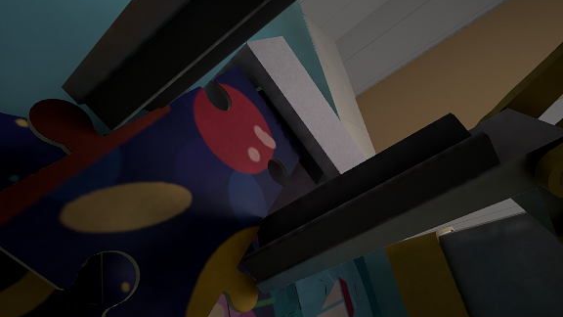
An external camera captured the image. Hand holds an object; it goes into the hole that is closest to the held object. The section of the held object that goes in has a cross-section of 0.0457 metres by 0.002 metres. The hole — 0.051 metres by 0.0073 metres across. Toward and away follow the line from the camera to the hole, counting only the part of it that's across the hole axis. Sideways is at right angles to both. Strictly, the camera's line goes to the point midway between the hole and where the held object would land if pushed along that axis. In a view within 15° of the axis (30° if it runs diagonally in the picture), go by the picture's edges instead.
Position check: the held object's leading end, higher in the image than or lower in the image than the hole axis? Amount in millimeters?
13 mm higher

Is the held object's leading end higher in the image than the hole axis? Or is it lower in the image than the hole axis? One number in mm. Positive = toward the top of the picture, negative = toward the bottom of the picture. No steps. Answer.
13

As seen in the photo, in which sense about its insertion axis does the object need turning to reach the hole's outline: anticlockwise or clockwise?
anticlockwise

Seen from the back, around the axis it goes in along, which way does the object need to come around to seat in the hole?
Counterclockwise

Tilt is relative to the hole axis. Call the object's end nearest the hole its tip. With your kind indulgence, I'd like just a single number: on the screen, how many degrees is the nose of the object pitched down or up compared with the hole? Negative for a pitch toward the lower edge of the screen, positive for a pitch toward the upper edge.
+6°

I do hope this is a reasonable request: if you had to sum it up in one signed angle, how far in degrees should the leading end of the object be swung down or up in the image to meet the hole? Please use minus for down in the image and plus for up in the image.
-6°
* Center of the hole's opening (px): [289, 138]
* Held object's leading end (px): [271, 113]
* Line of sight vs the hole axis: 32°
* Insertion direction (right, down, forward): [0.31, -0.47, 0.82]
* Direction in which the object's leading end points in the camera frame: [0.27, -0.56, 0.78]
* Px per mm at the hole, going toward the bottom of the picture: 2.2
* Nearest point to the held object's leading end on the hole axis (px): [287, 140]
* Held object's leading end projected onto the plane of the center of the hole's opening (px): [273, 112]
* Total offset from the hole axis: 14 mm
